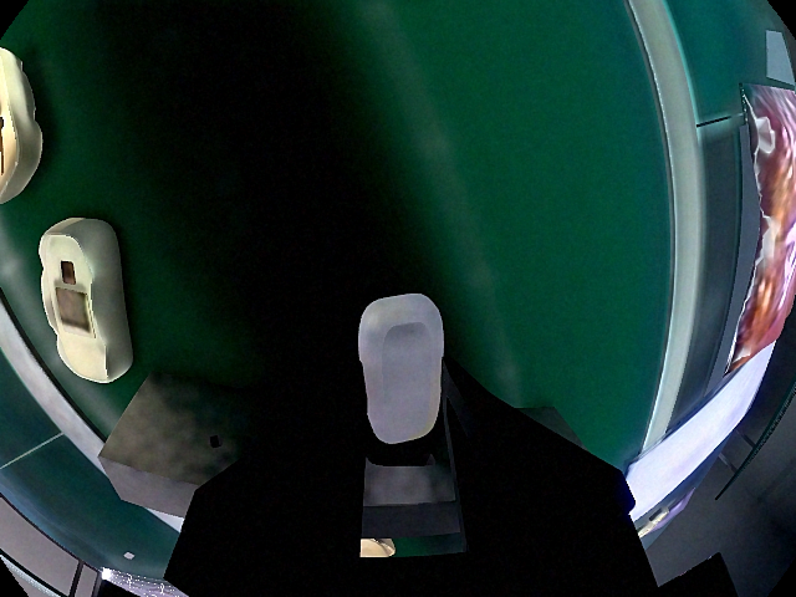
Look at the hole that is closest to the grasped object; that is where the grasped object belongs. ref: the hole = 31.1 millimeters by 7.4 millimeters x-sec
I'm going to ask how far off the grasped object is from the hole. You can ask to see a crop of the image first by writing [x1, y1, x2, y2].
[320, 270, 560, 510]
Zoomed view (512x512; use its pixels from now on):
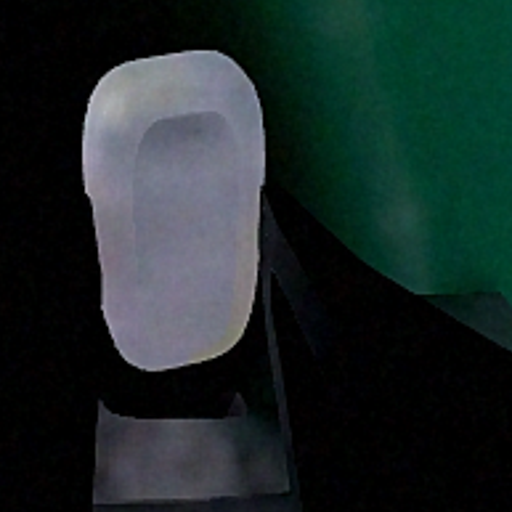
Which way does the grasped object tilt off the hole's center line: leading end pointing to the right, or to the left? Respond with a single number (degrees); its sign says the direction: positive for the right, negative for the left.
12
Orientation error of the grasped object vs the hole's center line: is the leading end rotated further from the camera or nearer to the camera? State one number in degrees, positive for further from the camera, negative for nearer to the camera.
12
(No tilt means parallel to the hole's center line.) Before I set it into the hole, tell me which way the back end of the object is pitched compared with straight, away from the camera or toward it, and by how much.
Toward the camera by 12°
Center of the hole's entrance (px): x=176, y=404
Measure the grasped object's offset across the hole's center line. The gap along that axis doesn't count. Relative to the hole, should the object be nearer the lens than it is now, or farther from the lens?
Nearer
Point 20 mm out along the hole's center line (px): x=201, y=338
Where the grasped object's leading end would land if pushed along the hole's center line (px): x=173, y=383
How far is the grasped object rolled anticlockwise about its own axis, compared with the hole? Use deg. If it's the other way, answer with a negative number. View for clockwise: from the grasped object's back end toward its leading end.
5
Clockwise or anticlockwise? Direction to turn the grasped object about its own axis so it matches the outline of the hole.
Clockwise
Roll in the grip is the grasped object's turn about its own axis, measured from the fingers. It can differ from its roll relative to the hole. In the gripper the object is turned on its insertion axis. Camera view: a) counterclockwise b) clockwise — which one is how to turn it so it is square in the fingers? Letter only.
b
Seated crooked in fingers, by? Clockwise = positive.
-13°
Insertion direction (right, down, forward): [-0.23, 0.91, 0.35]
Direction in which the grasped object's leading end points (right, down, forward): [0.03, 0.87, 0.49]
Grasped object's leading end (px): x=181, y=359
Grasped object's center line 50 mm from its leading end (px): x=178, y=169
